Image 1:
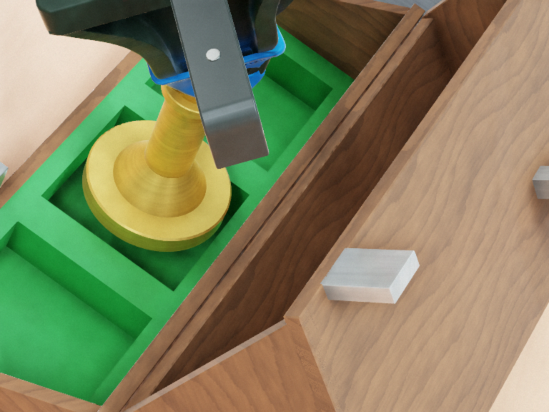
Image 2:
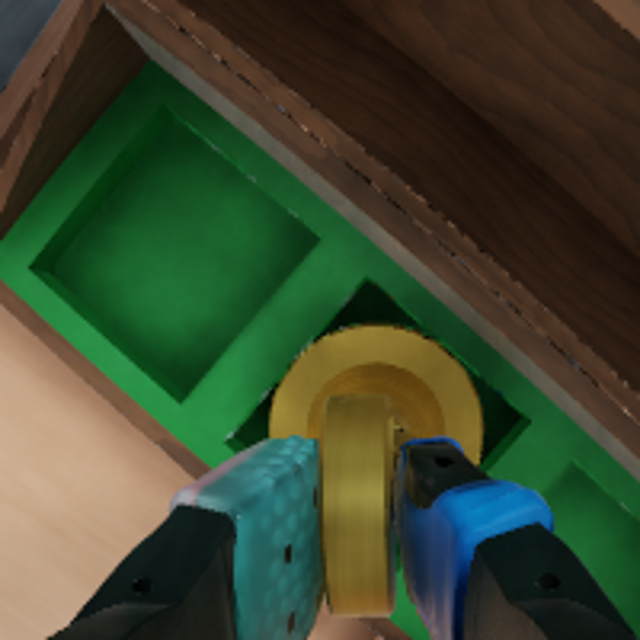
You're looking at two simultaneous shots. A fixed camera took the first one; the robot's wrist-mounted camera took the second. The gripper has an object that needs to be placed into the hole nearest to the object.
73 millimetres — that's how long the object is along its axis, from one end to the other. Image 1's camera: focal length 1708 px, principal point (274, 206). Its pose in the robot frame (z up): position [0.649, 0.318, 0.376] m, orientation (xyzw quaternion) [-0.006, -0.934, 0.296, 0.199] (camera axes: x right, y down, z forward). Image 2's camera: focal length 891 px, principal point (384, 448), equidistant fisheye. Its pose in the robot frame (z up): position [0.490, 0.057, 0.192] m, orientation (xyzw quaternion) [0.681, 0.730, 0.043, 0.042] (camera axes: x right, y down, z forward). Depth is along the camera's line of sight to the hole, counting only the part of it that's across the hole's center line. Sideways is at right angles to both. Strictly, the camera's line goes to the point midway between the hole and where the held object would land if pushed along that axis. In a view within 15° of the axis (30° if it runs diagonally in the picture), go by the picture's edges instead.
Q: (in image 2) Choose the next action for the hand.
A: Tilt the object's rear end 4° toward the top of the picture, pivoting on its leading end. Then push it straight in.

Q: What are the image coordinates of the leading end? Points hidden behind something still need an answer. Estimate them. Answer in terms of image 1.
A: (154, 191)

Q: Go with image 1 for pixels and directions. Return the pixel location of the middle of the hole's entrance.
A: (148, 195)

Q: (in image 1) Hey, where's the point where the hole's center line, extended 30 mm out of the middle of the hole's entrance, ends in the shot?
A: (184, 130)

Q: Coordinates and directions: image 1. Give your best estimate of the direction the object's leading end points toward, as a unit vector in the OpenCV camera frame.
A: [-0.29, 0.58, 0.76]

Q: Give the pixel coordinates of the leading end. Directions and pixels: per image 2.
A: (376, 426)

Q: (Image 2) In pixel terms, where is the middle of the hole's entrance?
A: (377, 431)

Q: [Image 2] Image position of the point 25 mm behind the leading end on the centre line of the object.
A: (371, 452)

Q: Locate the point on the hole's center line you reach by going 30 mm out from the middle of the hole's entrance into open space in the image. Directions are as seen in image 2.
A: (375, 450)

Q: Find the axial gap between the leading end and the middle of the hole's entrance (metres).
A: 0.002 m

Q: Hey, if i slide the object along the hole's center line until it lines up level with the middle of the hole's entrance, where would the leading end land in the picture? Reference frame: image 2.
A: (376, 425)

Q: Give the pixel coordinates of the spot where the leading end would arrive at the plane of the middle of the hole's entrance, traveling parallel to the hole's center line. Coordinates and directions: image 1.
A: (152, 195)
